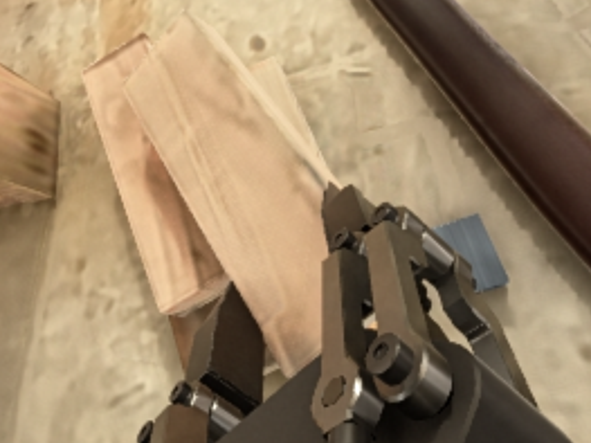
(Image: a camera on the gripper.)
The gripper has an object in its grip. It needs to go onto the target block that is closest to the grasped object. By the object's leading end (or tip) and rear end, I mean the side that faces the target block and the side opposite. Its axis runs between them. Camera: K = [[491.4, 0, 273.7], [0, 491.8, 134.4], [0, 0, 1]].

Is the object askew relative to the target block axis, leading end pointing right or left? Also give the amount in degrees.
Right, 14°
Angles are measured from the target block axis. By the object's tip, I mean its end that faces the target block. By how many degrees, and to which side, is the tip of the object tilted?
14° to the right
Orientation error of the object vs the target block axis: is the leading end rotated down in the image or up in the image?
Up
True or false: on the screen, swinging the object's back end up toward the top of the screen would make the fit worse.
False
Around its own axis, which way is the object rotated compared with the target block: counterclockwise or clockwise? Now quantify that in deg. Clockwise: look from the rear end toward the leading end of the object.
Counterclockwise, 14°
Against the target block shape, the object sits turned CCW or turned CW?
CCW
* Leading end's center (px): [257, 171]
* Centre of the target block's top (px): [283, 189]
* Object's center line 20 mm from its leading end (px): [231, 162]
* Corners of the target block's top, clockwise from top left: [202, 91], [273, 54], [396, 325], [297, 367]
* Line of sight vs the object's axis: 35°
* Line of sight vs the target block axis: 24°
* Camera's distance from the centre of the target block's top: 25.2 cm
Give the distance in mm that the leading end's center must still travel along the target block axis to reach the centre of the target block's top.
Can't tell exactly at this size: roughly 20 to 46 mm. A closer look would settle it.
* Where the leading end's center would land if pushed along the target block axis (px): [281, 194]
